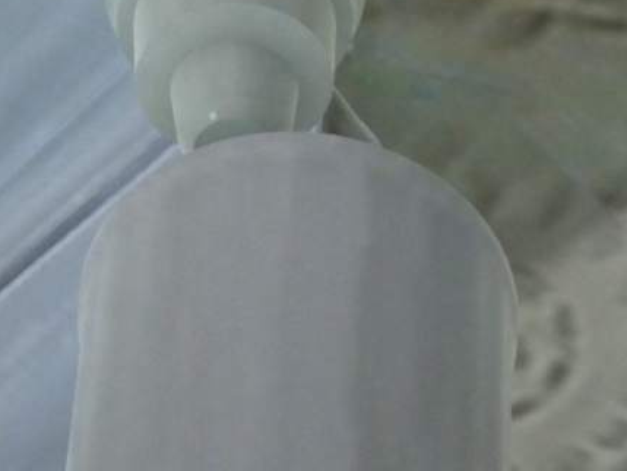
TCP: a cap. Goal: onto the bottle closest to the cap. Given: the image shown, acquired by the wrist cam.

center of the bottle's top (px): (233, 150)
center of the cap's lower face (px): (297, 309)
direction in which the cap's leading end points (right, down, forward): [0.05, -0.39, 0.92]
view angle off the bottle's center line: 41°
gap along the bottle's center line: 11.4 mm
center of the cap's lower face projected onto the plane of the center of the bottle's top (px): (295, 174)

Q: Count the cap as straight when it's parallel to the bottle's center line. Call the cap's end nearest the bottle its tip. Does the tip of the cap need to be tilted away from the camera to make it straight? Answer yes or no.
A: no

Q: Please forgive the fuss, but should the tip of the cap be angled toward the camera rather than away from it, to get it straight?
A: Yes

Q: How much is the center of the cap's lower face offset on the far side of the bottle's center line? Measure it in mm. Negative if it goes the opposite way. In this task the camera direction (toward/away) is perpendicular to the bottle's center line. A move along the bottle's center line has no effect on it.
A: 1.9
